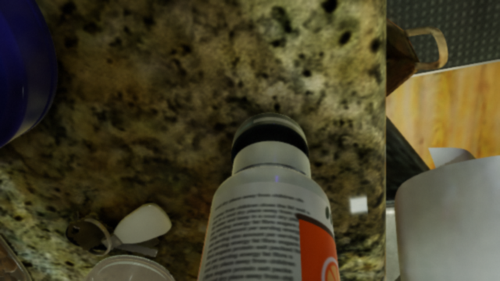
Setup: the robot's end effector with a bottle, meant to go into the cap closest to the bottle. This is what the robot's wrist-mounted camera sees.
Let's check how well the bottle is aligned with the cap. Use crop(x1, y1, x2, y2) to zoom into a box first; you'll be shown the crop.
crop(130, 11, 400, 281)
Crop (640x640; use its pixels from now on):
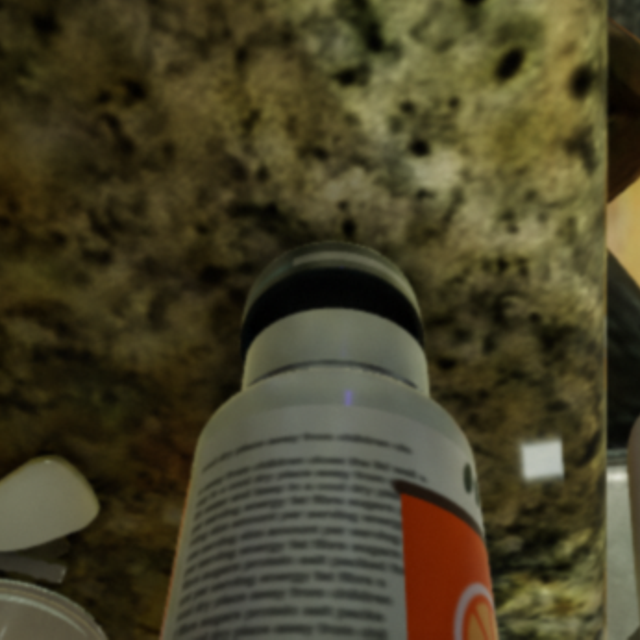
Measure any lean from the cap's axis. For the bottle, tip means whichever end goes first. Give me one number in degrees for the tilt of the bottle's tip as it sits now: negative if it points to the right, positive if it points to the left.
-3°
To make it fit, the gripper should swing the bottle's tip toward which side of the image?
Left
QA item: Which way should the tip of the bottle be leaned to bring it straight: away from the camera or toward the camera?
The tip should be leaned 16° away from the camera.
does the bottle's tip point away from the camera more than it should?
no
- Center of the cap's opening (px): (331, 350)
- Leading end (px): (335, 371)
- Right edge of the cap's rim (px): (419, 348)
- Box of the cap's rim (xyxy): [245, 273, 418, 418]
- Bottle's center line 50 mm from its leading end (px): (328, 620)
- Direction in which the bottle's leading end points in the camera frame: [0.07, -0.71, 0.70]
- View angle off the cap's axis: 33°
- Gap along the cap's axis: 8.2 mm
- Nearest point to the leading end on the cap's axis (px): (332, 372)
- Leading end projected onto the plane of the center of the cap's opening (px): (334, 349)
